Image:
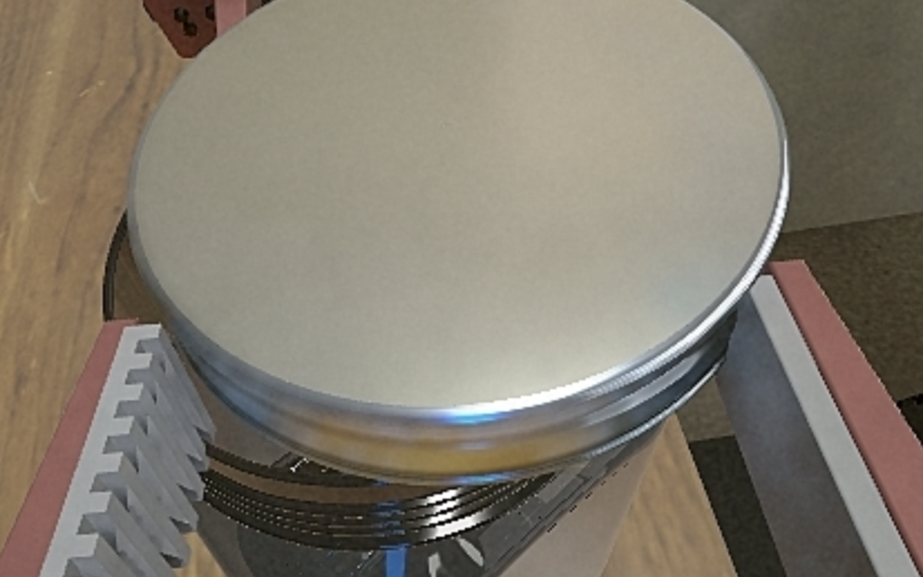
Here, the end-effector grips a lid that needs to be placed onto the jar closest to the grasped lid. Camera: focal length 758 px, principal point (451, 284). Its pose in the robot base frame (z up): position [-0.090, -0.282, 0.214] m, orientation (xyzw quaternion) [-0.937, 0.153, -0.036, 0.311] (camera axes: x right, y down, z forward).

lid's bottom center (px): (462, 208)
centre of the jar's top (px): (367, 235)
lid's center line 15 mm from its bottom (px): (453, 129)
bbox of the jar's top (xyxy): [101, 70, 632, 484]
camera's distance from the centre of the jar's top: 11.2 cm
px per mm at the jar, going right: 6.9
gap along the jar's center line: 4 mm
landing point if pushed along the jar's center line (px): (462, 226)
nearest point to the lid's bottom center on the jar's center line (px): (364, 217)
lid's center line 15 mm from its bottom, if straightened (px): (460, 128)
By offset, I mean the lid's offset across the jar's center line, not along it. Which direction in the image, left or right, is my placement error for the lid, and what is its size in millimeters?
Right, 14 mm
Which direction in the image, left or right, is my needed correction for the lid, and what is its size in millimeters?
Left, 14 mm
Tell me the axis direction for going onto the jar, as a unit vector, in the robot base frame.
[0.00, 0.00, -1.00]
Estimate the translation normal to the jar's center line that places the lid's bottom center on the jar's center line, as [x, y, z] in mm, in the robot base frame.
[-13.6, 3.0, 0.0]
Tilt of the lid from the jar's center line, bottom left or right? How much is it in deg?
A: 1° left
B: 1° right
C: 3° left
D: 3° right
D
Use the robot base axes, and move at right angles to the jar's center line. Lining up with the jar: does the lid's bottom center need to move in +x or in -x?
-x
